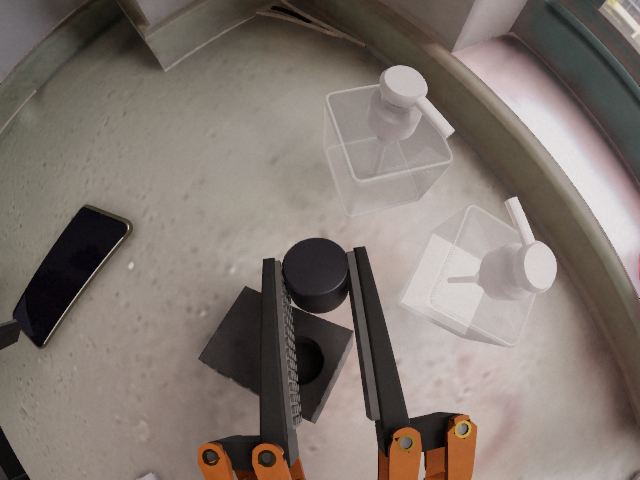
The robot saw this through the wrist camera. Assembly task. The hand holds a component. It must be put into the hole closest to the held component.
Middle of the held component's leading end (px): (318, 285)
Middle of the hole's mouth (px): (297, 359)
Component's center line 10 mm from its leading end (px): (317, 274)
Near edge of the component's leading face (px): (327, 312)
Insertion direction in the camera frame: [0.07, 0.62, 0.78]
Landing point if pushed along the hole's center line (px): (323, 319)
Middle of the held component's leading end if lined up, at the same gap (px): (285, 334)

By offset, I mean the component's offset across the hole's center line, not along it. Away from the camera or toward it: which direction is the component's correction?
Toward the camera.

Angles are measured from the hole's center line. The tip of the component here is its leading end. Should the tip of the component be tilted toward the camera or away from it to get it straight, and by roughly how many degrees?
Toward the camera, 4.1°

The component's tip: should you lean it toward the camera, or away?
toward
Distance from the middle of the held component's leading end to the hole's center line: 26.0 mm
